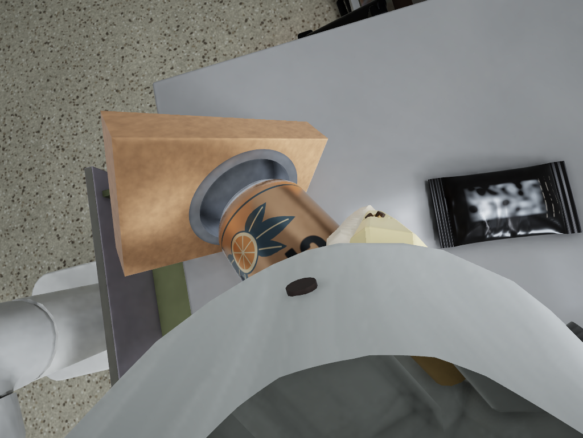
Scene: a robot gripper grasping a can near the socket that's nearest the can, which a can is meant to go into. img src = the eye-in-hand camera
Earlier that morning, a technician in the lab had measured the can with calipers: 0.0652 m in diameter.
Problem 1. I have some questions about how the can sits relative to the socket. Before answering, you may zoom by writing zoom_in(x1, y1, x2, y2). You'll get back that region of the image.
zoom_in(140, 130, 320, 310)
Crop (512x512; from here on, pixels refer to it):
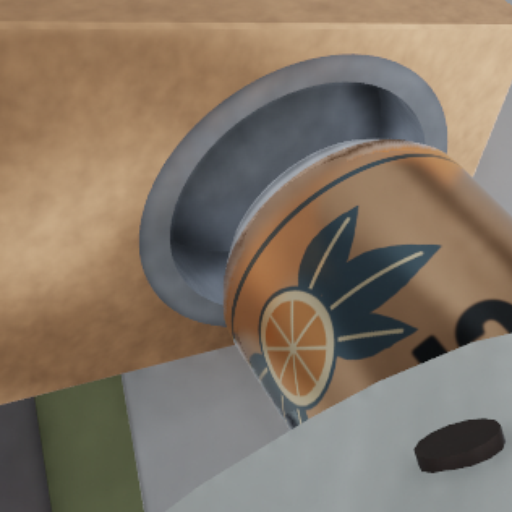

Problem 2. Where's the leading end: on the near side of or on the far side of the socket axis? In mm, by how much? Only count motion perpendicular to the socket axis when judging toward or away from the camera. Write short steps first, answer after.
Leading end at (329, 229), socket at (308, 204)
Gap along the axis ≈ 6.6 mm
Pushed straight in, it lands at (316, 212)
Its miss has a component of 11.1 px to the far side
Scale that way ≈ 2.69 px/mm
Offset = 11.1 / 2.69 = 4.1 mm
Answer: 4.1 mm to the far side
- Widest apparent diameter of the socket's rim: 285 px
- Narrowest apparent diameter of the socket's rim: 187 px
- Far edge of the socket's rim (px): (356, 268)
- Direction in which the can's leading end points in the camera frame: [-0.57, -0.64, 0.52]
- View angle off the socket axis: 50°
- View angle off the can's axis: 53°
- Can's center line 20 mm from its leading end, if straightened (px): (372, 285)
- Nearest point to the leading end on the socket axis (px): (321, 222)
